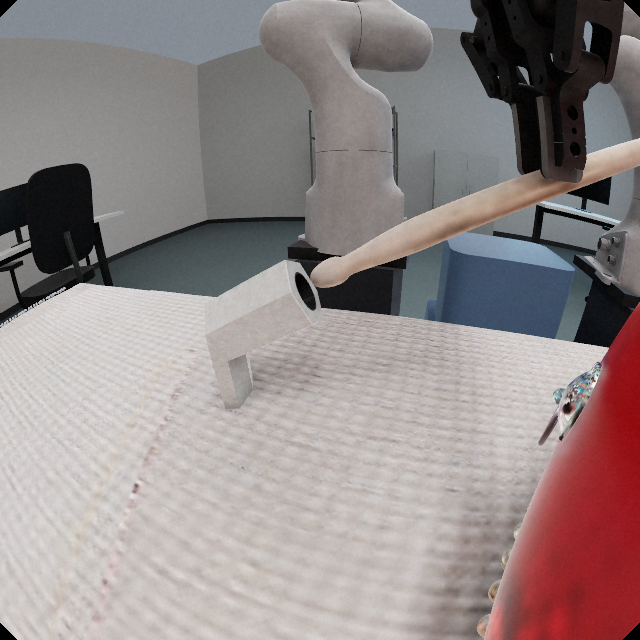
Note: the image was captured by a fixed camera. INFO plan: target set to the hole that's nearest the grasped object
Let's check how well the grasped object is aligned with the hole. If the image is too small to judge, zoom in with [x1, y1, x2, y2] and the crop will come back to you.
[260, 190, 410, 340]
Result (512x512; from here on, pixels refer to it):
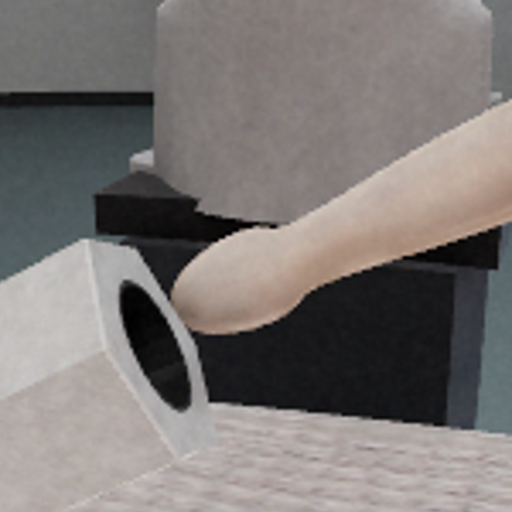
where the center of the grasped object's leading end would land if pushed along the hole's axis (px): (144, 327)
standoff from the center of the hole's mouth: 5.2 mm
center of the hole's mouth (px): (156, 345)
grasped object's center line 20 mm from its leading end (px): (309, 251)
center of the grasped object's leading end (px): (177, 311)
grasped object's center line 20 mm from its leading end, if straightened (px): (307, 249)
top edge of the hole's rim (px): (126, 283)
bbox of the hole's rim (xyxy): [120, 285, 189, 407]
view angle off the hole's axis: 72°

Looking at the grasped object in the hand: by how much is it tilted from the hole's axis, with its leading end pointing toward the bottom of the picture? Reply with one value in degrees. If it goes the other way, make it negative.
-1
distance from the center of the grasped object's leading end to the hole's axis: 3.3 mm
